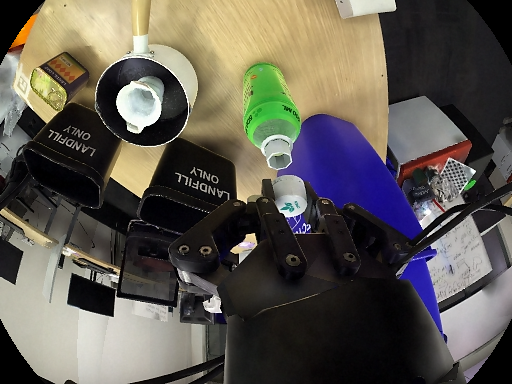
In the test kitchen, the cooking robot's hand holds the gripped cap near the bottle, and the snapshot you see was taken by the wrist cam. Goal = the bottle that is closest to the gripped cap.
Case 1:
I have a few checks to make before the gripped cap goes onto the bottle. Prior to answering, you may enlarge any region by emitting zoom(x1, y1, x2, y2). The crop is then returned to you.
zoom(220, 140, 320, 240)
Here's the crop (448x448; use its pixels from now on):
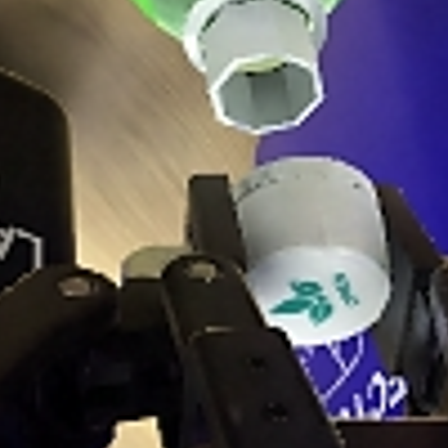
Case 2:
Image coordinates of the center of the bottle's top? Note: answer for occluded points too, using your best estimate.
[267, 94]
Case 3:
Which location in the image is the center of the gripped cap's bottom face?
[298, 211]
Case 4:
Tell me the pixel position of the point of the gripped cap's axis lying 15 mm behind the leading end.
[306, 275]
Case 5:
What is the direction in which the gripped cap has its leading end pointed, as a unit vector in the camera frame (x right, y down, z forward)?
[0.00, -0.76, 0.65]
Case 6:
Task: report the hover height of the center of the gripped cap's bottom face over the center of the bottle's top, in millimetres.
29.5
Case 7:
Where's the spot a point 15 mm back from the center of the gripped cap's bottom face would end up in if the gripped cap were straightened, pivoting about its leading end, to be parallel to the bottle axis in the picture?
[310, 279]
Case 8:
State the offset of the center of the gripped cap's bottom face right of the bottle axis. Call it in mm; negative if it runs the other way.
2.1
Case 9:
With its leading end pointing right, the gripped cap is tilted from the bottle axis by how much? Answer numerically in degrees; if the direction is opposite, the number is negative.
2
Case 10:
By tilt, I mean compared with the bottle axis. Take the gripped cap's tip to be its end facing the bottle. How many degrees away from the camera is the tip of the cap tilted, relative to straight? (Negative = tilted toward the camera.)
5°
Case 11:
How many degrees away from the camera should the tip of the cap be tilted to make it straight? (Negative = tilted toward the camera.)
-5°
